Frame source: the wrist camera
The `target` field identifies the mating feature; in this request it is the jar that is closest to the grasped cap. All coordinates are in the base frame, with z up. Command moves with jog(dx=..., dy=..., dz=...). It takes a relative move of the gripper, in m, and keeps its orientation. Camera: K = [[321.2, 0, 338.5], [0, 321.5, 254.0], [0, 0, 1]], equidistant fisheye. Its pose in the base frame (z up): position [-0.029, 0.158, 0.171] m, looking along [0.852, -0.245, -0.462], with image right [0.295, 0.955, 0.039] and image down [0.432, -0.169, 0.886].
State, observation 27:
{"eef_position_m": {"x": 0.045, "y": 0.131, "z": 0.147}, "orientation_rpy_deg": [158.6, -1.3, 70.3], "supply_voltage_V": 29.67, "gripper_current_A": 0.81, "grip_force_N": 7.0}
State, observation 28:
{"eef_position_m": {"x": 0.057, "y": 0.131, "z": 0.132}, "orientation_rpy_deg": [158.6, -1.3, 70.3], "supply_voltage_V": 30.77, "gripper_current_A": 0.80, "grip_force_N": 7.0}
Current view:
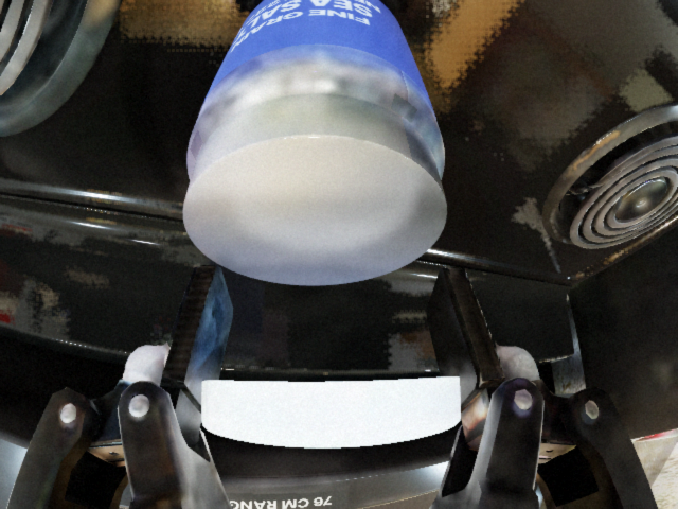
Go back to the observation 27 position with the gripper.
jog(dx=-0.012, dy=0.000, dz=0.015)

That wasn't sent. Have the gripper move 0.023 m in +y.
jog(dx=0.000, dy=0.023, dz=0.000)
